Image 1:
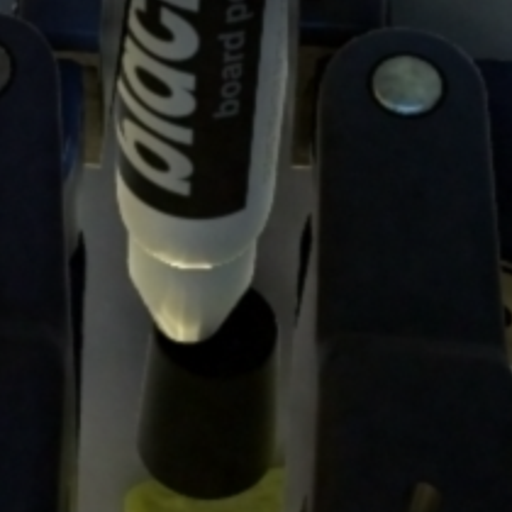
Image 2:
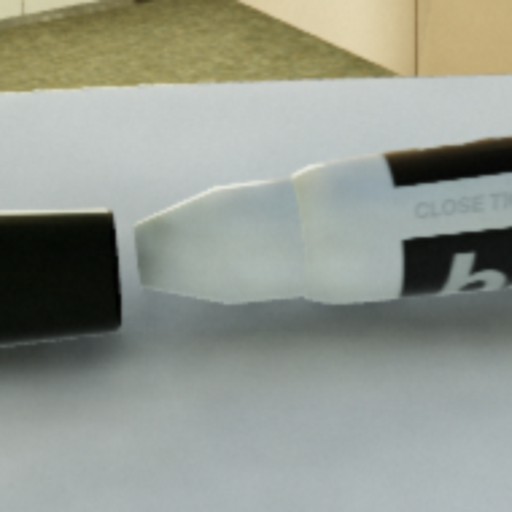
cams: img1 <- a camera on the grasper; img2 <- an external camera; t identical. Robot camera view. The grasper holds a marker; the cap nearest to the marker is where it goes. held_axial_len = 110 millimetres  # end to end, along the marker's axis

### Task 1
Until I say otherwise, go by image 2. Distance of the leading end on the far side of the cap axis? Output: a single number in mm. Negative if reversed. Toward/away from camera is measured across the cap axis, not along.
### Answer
3.0
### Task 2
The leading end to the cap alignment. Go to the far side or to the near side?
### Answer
near side
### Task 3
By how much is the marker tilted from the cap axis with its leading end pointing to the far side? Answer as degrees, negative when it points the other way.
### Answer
0
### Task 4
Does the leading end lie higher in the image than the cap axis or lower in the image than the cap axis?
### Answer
higher
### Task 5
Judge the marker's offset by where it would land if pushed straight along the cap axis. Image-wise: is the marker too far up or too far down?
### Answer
Too far up
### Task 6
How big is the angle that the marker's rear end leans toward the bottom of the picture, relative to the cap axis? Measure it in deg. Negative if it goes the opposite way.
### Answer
-2
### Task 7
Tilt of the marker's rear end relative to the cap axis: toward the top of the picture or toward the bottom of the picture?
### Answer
up
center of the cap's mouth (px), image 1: (215, 327)
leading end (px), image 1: (188, 313)
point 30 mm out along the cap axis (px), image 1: (230, 155)
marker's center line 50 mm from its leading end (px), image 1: (204, 13)
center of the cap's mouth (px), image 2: (114, 270)
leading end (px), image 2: (137, 255)
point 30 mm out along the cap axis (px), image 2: (380, 251)
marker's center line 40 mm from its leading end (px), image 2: (495, 213)
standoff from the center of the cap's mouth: 2.8 mm
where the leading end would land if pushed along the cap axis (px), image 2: (114, 257)
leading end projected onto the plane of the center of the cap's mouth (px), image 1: (187, 328)
